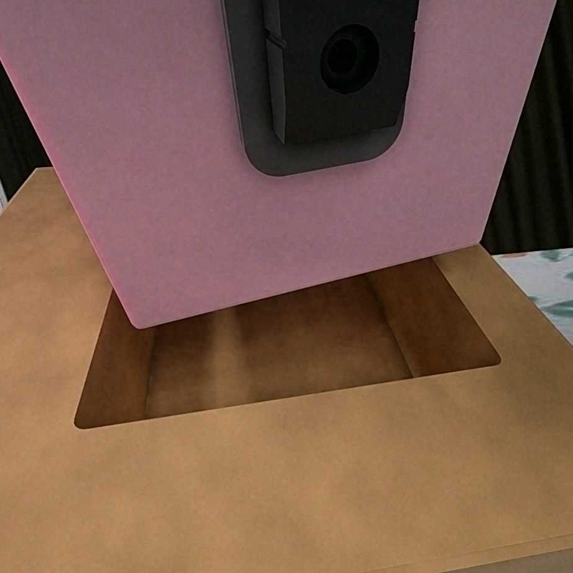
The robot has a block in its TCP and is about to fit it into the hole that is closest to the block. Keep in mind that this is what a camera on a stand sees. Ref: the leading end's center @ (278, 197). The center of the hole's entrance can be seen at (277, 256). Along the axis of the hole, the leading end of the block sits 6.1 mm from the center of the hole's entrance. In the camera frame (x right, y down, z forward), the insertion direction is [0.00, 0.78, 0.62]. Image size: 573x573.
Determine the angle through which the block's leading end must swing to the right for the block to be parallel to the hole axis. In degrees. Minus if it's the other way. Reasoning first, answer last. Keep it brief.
Leading end at (278, 197)
10 mm back along its center line: (275, 161)
If it were straight, that would be at (278, 161)
The difference has a component of 3.3 px to the left
At about 4.12 px/mm, that's 3.3 / 4.12 = 0.8 mm
Its rear end leans asin(0.8 / 10) = 5° that way, so its leading end points to the right
Final answer: -5

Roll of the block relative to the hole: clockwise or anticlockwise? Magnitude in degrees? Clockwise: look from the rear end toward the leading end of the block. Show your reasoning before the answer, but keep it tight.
Across its leading end, its midline runs from (142, 224) to (402, 173)
Matched to the hole, that would run from (143, 216) to (408, 179)
So it's rolled about 6° anticlockwise
Final answer: Anticlockwise, 6°

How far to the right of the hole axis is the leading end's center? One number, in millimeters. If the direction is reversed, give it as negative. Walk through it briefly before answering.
Leading end at (278, 197), hole at (277, 256)
Gap along the axis ≈ 6.1 mm
Pushed straight in, it lands at (279, 217)
Its miss has a component of 2.4 px to the right
Scale that way ≈ 3.98 px/mm
Offset = 2.4 / 3.98 = 0.6 mm
Final answer: 0.6

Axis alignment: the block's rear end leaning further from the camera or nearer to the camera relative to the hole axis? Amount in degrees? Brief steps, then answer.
If it were straight, the block would be seen about 60° from end-on
It's seen about 60° from end-on
Its rear end leans 60 - 60 = 0°
Final answer: 0°

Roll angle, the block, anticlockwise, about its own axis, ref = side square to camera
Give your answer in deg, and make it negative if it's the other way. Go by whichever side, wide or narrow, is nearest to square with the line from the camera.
11

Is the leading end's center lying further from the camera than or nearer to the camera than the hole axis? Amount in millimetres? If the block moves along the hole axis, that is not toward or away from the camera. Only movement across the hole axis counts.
Further, 17.0 mm

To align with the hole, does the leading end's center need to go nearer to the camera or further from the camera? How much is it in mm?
Nearer, 17.0 mm

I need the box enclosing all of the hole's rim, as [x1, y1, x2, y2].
[71, 175, 514, 429]

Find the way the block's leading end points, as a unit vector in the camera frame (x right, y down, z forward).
[0.08, 0.78, 0.62]

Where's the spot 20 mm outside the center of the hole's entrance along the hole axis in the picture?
(275, 179)

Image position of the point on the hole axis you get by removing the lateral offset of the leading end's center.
(276, 235)
